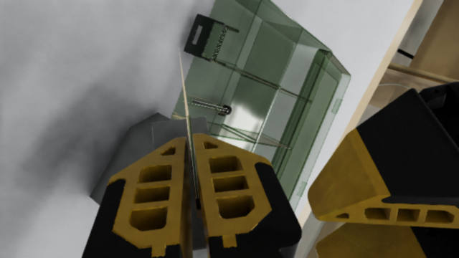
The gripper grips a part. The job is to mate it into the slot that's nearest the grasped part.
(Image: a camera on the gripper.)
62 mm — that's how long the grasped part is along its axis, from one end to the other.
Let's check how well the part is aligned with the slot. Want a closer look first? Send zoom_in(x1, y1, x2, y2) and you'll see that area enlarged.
zoom_in(70, 0, 310, 240)
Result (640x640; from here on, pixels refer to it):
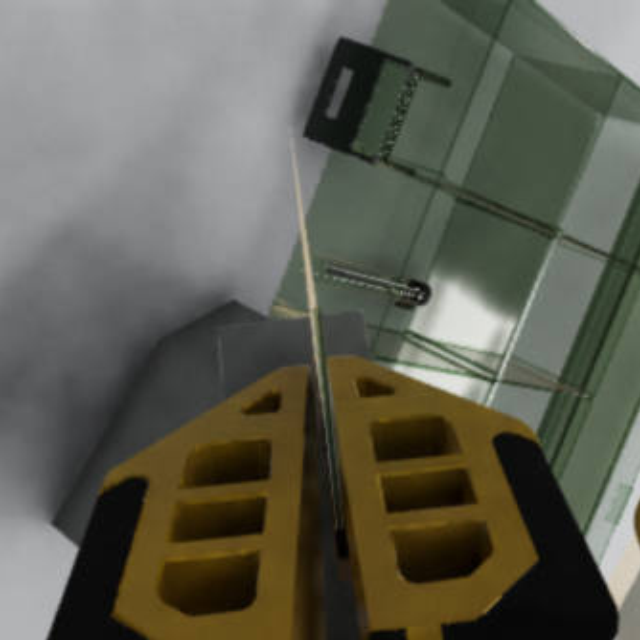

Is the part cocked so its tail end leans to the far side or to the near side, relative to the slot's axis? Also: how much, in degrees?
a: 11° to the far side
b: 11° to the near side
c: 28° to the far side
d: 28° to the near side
a

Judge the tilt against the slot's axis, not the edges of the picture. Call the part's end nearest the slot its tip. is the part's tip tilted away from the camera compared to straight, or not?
no

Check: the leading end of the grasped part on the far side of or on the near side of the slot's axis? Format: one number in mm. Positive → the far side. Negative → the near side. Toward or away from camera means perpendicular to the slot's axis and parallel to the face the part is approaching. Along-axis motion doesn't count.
-0.1
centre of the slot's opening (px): [333, 456]
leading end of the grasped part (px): [328, 441]
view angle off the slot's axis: 21°
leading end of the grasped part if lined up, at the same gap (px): [331, 440]
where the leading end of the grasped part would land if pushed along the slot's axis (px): [330, 456]
